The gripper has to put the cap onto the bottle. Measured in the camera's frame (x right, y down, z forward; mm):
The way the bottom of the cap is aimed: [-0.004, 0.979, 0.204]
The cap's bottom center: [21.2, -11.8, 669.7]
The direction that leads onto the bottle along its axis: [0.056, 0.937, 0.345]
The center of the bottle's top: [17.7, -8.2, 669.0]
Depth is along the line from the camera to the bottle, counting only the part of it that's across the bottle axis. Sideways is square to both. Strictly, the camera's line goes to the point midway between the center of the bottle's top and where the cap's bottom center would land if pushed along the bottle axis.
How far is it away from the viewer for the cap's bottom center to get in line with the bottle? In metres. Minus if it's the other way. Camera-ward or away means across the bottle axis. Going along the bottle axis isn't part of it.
-0.0020
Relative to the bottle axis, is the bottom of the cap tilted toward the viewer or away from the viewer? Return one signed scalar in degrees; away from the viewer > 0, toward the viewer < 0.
-9
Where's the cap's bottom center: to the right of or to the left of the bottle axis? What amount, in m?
Right, 0.0036 m
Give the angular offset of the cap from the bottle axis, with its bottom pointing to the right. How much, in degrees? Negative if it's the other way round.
-3
